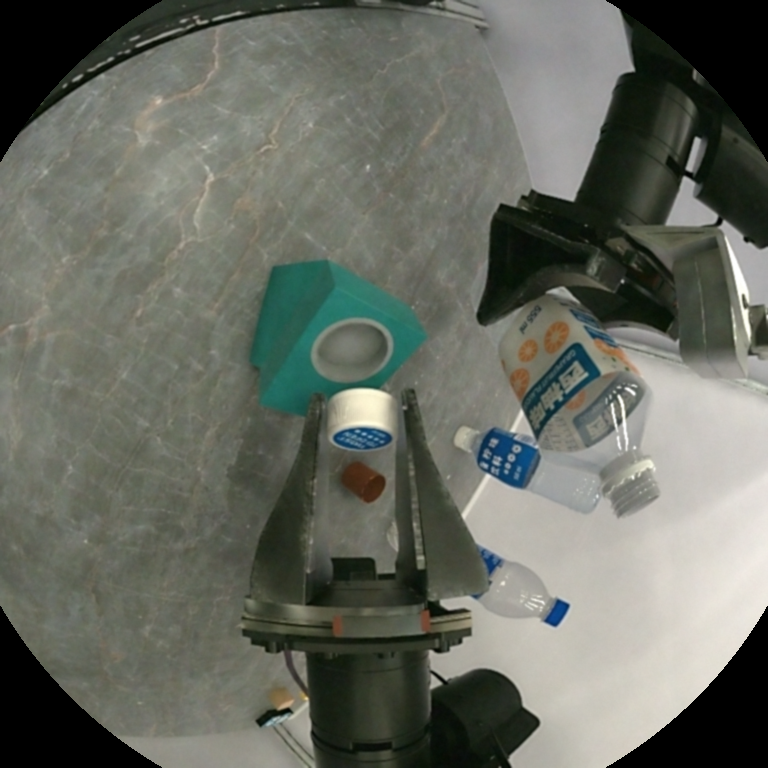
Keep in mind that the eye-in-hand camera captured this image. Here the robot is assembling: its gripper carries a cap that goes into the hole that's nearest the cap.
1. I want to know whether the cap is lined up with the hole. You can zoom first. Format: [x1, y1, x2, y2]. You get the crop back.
[270, 290, 440, 460]
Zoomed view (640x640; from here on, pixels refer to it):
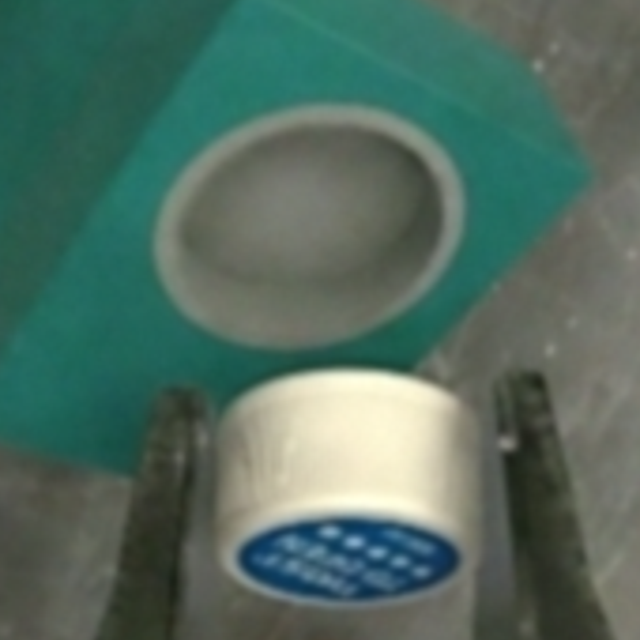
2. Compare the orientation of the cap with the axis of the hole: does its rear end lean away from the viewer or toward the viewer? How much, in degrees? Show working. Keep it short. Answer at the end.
If it were straight, the cap would be seen about 52° from end-on
It's seen about 62° from end-on
Its rear end leans 62 - 52 = 10° away from the viewer, so its leading end points toward the viewer
So: away, 10 degrees
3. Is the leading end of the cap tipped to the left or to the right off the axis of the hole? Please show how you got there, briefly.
Leading end at (348, 438)
10 mm back along its center line: (348, 517)
If it were straight, that would be at (367, 506)
The difference has a component of 21.5 px to the left
At about 8.93 px/mm, that's 21.5 / 8.93 = 2.4 mm
Its rear end leans asin(2.4 / 10) = 14° that way, so its leading end points to the right
So: right
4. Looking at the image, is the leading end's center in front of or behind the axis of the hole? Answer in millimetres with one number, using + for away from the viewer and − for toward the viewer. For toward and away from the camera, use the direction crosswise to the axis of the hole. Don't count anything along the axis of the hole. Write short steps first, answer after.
Leading end at (348, 438), hole at (312, 236)
Gap along the axis ≈ 22.6 mm
Pushed straight in, it lands at (312, 307)
Its miss has a component of 67.6 px away from the viewer
Scale that way ≈ 5.78 px/mm
Offset = 67.6 / 5.78 = 11.7 mm
So: 11.7
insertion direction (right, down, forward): [-0.25, -0.71, 0.66]
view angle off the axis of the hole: 41 degrees
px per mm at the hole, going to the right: 8.2
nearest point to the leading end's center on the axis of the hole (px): (350, 369)
